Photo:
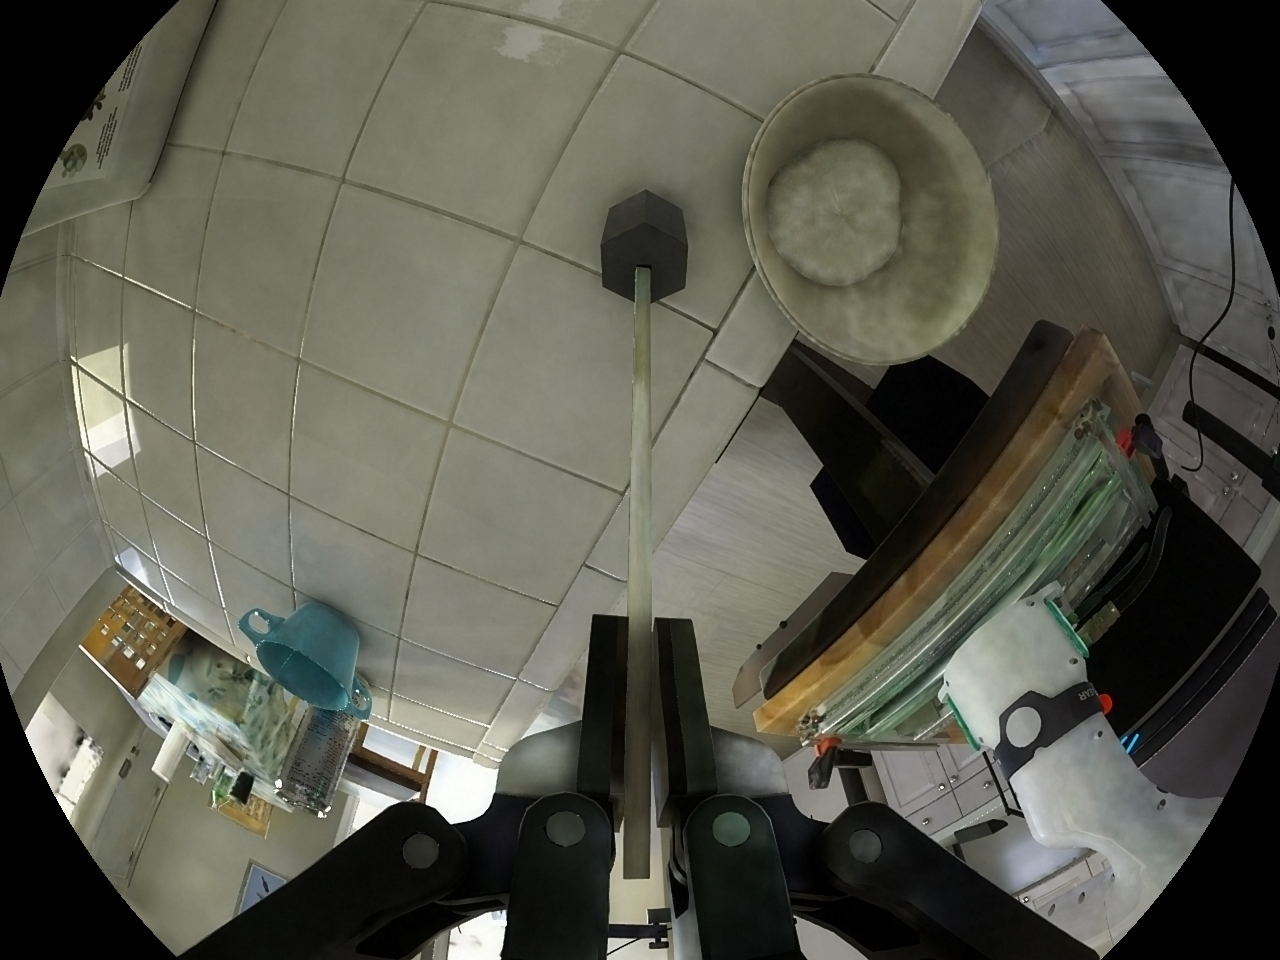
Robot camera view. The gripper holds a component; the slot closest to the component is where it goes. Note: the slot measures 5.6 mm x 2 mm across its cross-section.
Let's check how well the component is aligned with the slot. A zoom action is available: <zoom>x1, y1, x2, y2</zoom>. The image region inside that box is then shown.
<zoom>600, 240, 700, 340</zoom>
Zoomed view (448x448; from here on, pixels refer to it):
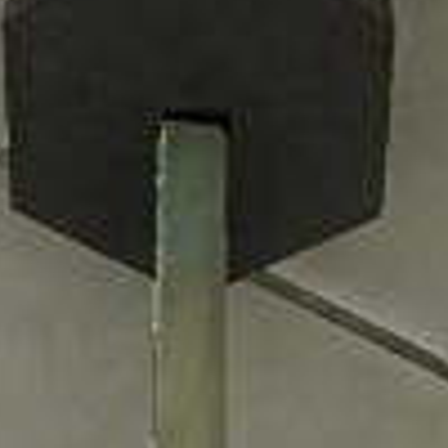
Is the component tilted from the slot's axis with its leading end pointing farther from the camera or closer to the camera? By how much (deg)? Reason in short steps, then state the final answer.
If it were straight, the component would be seen about 27° from end-on
It's seen about 32° from end-on
Its tail end leans 32 - 27 = 5° farther from the camera, so its leading end points closer to the camera
=> closer, 5 degrees
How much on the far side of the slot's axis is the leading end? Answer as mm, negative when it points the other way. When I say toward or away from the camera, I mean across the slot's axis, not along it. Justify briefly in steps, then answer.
Leading end at (192, 130), slot at (197, 120)
Gap along the axis ≈ 6.5 mm
Pushed straight in, it lands at (194, 95)
Its miss has a component of 24.7 px closer to the camera
Scale that way ≈ 10.72 px/mm
Offset = 24.7 / 10.72 = 2.3 mm
=> -2.3
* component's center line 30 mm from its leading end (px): (190, 364)
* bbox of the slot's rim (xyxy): [163, 109, 232, 131]
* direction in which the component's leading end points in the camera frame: [0.01, -0.86, 0.52]
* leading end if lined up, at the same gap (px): (196, 156)
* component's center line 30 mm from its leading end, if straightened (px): (184, 327)
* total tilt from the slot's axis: 6 degrees
